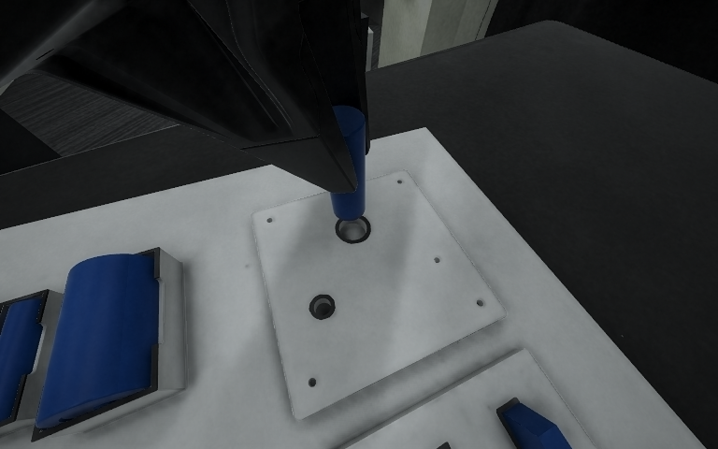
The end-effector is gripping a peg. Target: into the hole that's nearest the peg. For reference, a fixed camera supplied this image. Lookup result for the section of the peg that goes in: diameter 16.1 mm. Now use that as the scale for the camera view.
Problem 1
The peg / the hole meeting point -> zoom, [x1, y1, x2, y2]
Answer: [260, 90, 500, 330]
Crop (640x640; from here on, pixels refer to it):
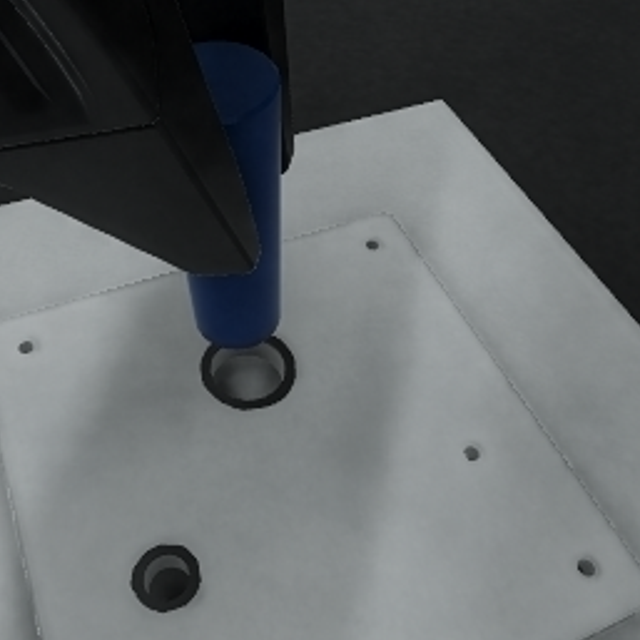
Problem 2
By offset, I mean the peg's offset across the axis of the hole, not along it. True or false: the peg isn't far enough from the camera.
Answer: True
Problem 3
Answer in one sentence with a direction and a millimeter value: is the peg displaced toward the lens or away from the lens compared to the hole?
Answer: It is displaced 6.1 mm toward the lens.
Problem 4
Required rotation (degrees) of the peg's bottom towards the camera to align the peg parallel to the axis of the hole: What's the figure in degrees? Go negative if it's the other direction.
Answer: 2
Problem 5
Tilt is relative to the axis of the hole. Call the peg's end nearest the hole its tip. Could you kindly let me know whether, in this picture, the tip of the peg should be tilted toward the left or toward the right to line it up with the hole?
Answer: The tip should be tilted toward the left.
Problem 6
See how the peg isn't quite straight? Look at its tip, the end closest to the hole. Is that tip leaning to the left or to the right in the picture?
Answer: Right
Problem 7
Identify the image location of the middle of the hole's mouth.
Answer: (247, 367)
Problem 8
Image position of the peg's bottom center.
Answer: (237, 315)
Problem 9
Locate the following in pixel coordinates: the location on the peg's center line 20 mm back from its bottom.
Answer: (230, 243)
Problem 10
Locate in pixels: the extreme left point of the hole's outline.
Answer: (210, 366)
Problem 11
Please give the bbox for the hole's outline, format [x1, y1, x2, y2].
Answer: [210, 336, 284, 400]
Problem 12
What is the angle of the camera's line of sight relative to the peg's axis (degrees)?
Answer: 35
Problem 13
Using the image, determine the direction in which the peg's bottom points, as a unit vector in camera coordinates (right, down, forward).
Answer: [0.03, 0.51, 0.86]
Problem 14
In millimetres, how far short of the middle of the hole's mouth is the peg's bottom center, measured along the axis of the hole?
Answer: 28.4 mm
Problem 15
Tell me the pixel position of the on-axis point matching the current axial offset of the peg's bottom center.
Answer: (251, 289)
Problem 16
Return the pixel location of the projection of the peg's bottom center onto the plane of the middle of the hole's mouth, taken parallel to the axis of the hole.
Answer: (236, 390)
